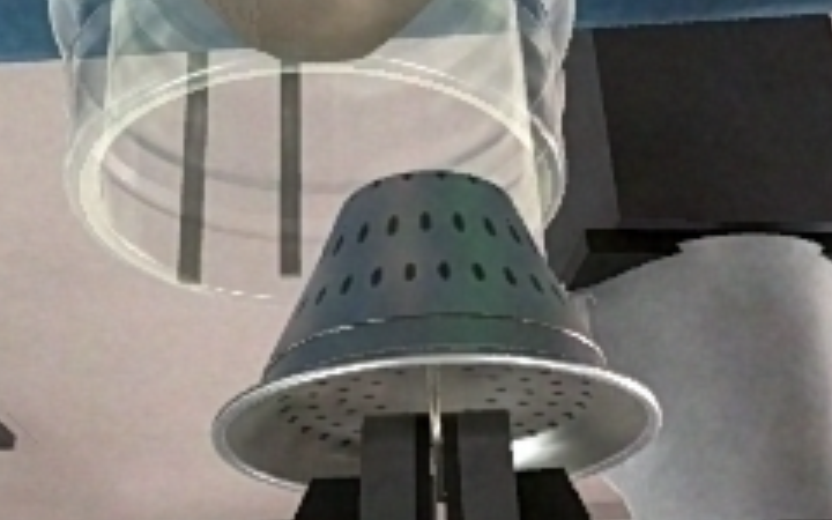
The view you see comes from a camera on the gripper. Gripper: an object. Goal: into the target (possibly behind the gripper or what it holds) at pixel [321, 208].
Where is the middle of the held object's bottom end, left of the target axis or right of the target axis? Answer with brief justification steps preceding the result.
Leading end at [427, 216], target at [321, 208]
Gap along the axis ≈ 0.4 mm
Pushed straight in, it lands at [427, 213]
Its miss has a component of 105.7 px right
Scale that way ≈ 8.81 px/mm
Offset = 105.7 / 8.81 = 12.0 mm
Answer: right
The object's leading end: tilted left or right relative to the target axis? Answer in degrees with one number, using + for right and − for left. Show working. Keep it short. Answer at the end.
Leading end at [427, 216]
30 mm back along its center line: [438, 469]
If it were straight, that would be at [443, 468]
The difference has a component of 4.5 px left
At about 9.69 px/mm, that's 4.5 / 9.69 = 0.5 mm
Its back end leans asin(0.5 / 30) = 1° that way, so its leading end points right
Answer: 1
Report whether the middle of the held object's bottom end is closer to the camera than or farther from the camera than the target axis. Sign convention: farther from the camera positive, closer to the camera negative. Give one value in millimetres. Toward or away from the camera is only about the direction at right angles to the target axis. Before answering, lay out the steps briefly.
Leading end at [427, 216], target at [321, 208]
Gap along the axis ≈ 0.4 mm
Pushed straight in, it lands at [427, 213]
Its miss has a component of 8.6 px farther from the camera
Scale that way ≈ 4.42 px/mm
Offset = 8.6 / 4.42 = 1.9 mm
Answer: 1.9
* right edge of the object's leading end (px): [518, 213]
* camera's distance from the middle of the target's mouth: 12.9 cm
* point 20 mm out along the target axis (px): [323, 373]
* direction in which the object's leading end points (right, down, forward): [-0.05, -0.90, 0.44]
